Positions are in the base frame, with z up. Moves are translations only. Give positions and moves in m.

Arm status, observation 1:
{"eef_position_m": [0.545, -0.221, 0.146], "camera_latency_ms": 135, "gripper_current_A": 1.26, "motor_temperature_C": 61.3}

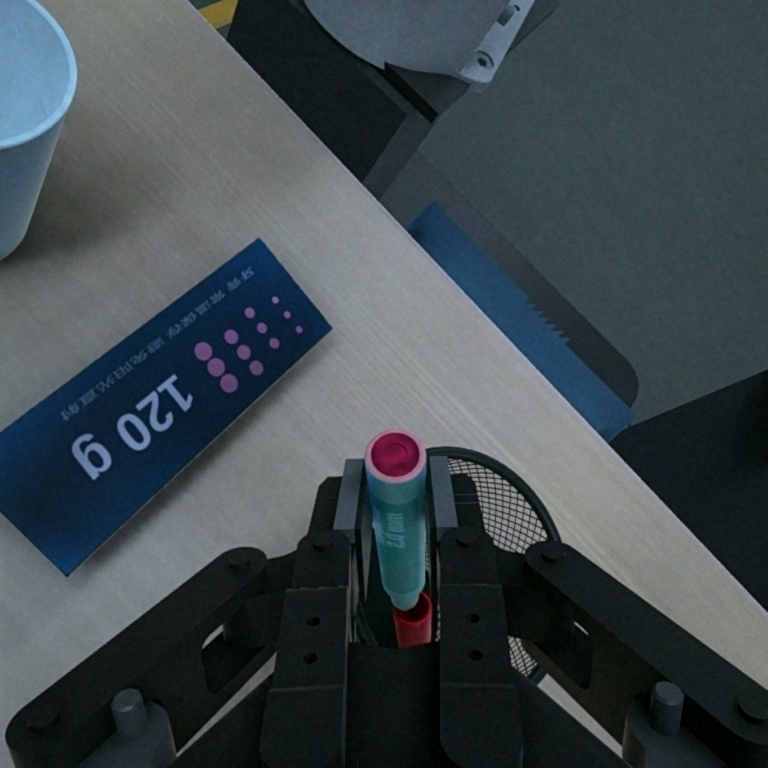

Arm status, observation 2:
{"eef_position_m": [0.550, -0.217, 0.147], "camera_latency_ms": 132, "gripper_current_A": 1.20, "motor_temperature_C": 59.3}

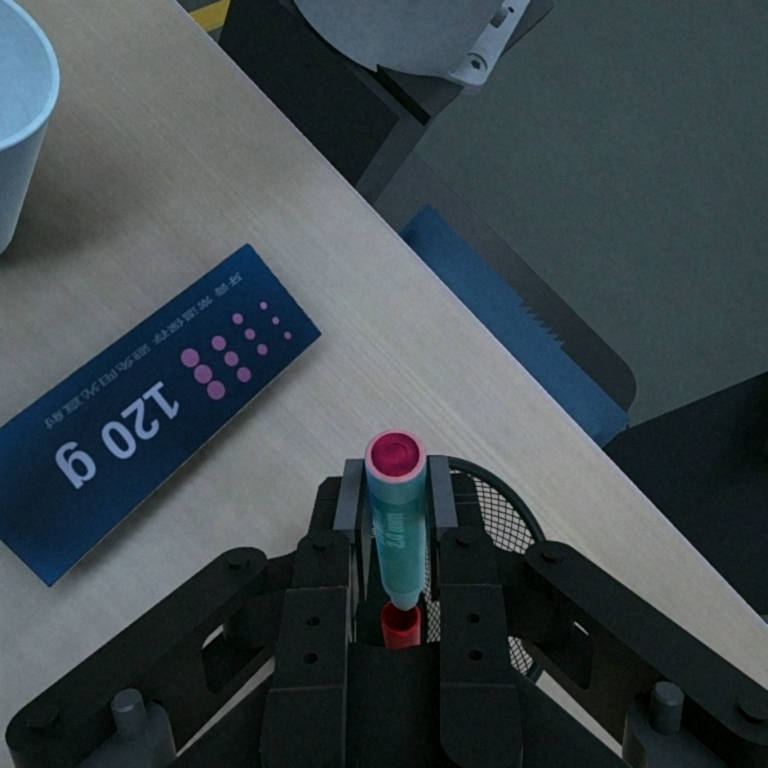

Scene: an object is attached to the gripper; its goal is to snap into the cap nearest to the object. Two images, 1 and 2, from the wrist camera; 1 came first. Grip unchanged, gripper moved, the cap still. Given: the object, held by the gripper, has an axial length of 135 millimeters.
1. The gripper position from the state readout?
[0.550, -0.217, 0.147]
